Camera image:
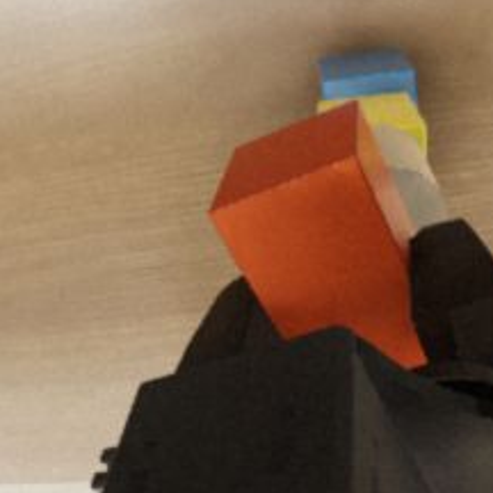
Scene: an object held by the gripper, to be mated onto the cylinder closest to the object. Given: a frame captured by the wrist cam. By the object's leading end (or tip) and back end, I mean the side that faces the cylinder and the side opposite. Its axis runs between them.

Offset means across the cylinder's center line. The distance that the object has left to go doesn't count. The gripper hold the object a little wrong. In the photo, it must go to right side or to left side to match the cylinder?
Right side
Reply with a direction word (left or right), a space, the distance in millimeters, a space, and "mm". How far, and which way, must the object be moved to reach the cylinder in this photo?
right 9.9 mm
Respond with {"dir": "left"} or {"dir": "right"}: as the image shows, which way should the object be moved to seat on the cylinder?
{"dir": "right"}
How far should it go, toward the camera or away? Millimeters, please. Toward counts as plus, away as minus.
-4.0 mm
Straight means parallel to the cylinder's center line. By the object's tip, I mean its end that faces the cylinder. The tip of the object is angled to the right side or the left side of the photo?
It is angled to the right side.
